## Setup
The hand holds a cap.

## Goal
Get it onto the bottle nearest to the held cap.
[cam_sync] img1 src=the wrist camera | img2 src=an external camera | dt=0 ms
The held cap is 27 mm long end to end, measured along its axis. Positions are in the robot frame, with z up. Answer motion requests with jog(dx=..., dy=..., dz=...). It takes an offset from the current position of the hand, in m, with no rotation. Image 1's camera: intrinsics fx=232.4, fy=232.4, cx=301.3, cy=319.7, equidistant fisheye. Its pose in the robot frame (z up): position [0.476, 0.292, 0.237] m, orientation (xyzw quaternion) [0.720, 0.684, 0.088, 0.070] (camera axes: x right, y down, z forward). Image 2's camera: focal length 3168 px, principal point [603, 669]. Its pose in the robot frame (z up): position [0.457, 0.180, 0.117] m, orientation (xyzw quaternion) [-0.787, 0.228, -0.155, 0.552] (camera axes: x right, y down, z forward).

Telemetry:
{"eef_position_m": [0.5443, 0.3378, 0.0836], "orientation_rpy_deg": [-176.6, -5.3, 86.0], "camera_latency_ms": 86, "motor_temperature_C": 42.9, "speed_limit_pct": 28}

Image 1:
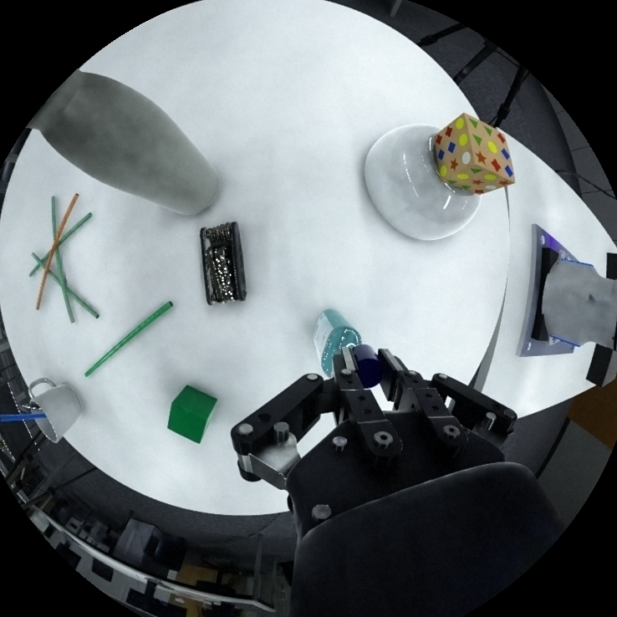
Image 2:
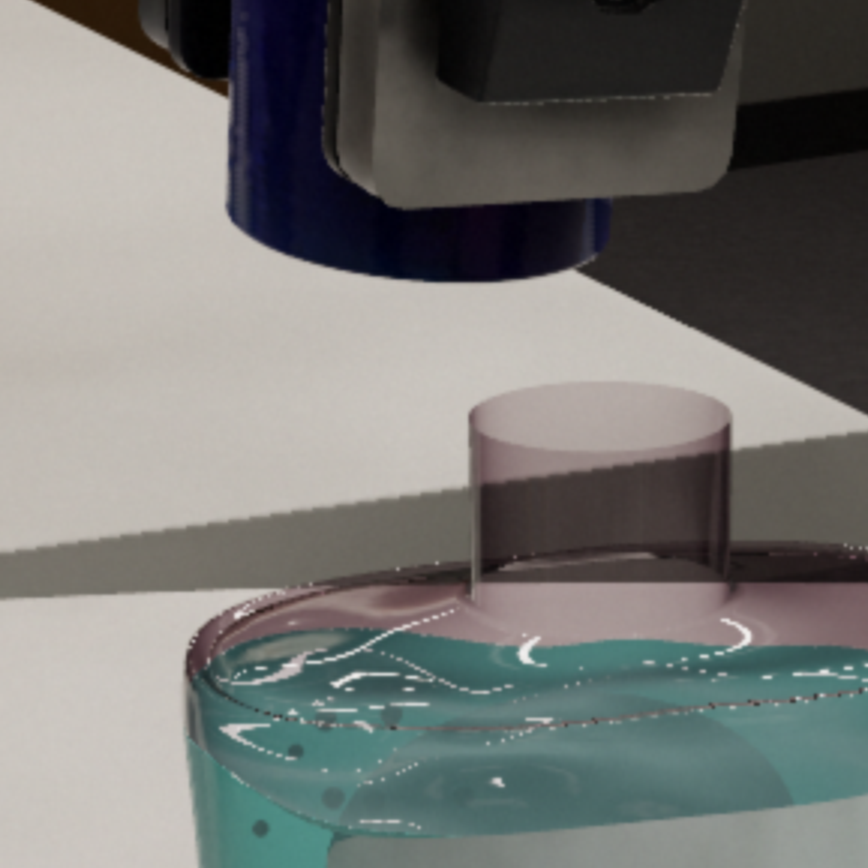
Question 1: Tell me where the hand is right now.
[0.5443, 0.3378, 0.0836]

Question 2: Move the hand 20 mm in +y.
jog(dx=0.0000, dy=0.0200, dz=0.0000)

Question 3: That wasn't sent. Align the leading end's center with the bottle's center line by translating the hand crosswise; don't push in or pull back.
jog(dx=0.0056, dy=-0.0111, dz=0.0000)

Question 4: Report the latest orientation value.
[-176.6, -5.3, 86.0]
